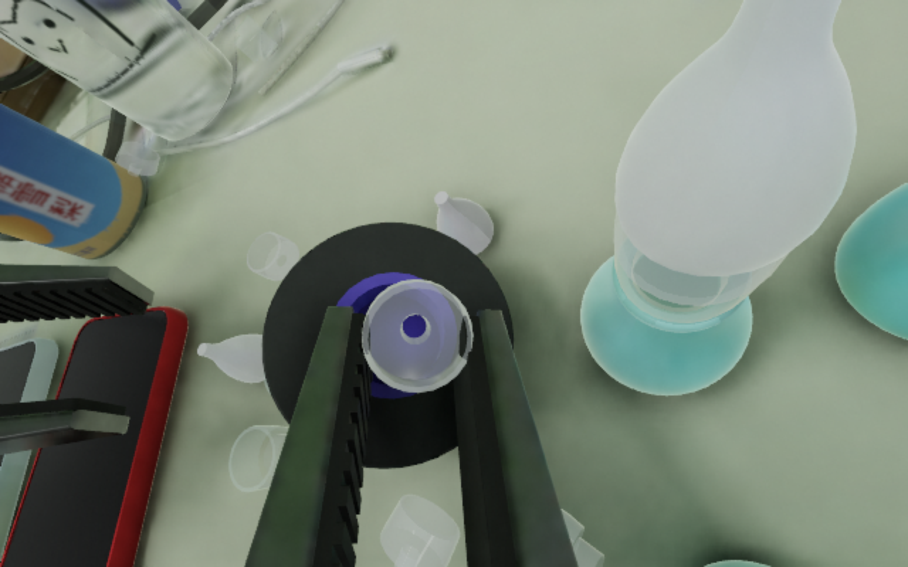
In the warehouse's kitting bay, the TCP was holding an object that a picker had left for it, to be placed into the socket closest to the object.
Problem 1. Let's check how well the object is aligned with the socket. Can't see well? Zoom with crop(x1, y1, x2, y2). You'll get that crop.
crop(290, 210, 510, 430)
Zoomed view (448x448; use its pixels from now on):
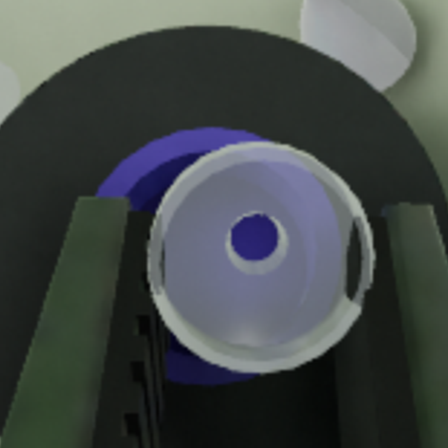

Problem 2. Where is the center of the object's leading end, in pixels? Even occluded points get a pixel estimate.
[254, 237]

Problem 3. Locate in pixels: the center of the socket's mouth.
[212, 249]

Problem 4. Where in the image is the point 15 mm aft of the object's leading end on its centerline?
[262, 257]

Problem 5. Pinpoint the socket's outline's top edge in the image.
[218, 150]

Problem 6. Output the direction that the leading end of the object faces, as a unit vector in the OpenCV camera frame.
[-0.15, -0.01, 0.99]

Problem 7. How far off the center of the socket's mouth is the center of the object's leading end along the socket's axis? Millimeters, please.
Hard to tell when looking along the axis: about 3 to 14 mm. A side view would settle it.

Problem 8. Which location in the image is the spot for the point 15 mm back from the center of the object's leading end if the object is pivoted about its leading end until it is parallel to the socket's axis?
[262, 199]

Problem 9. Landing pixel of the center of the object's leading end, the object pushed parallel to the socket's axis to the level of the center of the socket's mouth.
[250, 255]

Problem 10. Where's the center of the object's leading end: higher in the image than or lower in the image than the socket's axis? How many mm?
lower, 0.6 mm

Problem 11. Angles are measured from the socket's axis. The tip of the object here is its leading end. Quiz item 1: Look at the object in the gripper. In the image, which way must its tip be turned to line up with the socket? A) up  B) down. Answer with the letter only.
B

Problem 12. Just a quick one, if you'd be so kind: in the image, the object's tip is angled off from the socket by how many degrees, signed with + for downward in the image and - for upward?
-19°
